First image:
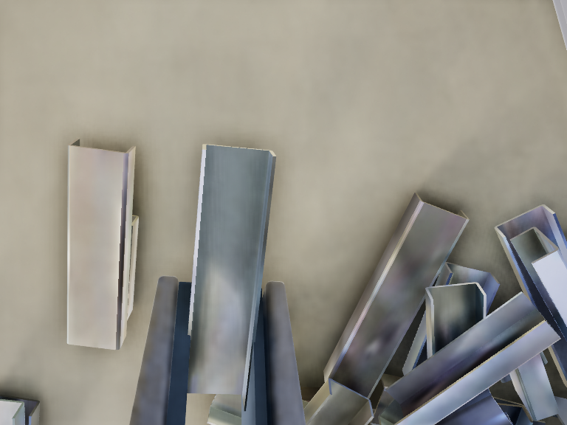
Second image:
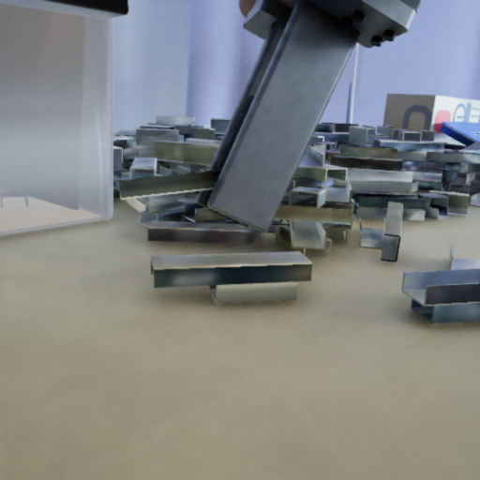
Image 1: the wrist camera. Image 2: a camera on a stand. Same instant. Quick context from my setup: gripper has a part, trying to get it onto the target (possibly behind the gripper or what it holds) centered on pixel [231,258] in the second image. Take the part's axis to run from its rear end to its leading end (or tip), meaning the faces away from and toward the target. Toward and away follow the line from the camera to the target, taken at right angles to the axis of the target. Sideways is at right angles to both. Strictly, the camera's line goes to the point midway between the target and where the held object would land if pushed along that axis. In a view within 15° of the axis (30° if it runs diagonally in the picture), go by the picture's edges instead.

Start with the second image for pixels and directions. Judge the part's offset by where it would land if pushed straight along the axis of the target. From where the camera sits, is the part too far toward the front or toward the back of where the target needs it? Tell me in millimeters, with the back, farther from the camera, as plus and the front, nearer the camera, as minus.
+28 mm
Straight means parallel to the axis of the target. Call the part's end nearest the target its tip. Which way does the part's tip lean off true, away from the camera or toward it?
Toward
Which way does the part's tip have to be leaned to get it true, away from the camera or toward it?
Away
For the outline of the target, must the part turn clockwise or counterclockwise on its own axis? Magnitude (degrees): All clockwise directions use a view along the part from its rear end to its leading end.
clockwise, 1.0 deg
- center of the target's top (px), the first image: (94, 255)
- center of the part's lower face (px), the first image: (225, 277)
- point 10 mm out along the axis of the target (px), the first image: (79, 276)
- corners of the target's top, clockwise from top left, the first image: (65, 144), (129, 152), (120, 351), (65, 344)
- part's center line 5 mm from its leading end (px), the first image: (226, 287)
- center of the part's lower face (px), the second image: (193, 190)
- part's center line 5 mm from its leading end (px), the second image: (192, 176)
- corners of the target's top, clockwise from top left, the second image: (149, 254), (299, 250), (313, 262), (153, 267)
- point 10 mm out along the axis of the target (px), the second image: (232, 227)
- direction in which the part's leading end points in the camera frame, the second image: [0.10, 0.98, 0.16]
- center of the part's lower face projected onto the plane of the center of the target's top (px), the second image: (193, 235)
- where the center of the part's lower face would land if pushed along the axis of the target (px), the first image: (232, 242)
